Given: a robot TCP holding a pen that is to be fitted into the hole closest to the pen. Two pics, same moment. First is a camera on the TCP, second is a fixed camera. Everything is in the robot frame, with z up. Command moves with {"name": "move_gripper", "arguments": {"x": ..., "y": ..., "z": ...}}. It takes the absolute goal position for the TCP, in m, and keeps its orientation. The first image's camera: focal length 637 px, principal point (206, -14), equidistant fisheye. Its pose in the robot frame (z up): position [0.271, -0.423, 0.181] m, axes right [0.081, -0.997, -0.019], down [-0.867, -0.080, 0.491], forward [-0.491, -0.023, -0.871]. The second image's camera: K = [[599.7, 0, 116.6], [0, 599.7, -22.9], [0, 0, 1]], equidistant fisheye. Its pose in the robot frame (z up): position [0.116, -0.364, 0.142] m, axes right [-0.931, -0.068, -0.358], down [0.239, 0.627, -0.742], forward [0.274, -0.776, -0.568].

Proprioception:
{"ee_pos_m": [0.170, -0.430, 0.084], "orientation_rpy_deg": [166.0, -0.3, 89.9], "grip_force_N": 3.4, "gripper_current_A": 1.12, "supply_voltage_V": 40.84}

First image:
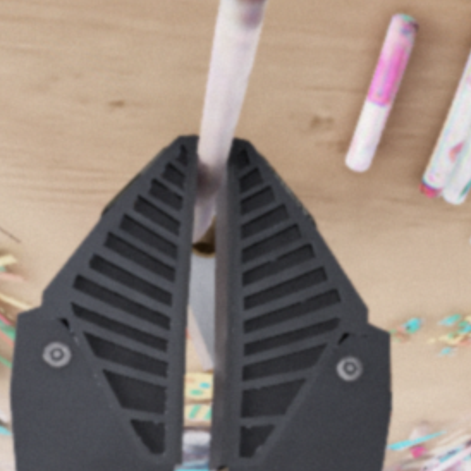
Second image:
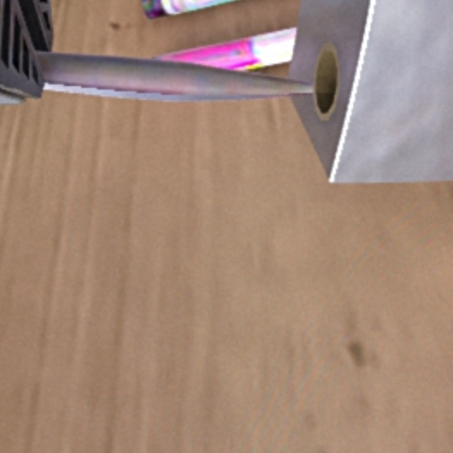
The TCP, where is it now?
[0.170, -0.430, 0.084]
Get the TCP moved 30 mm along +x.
{"name": "move_gripper", "arguments": {"x": 0.200, "y": -0.430, "z": 0.084}}
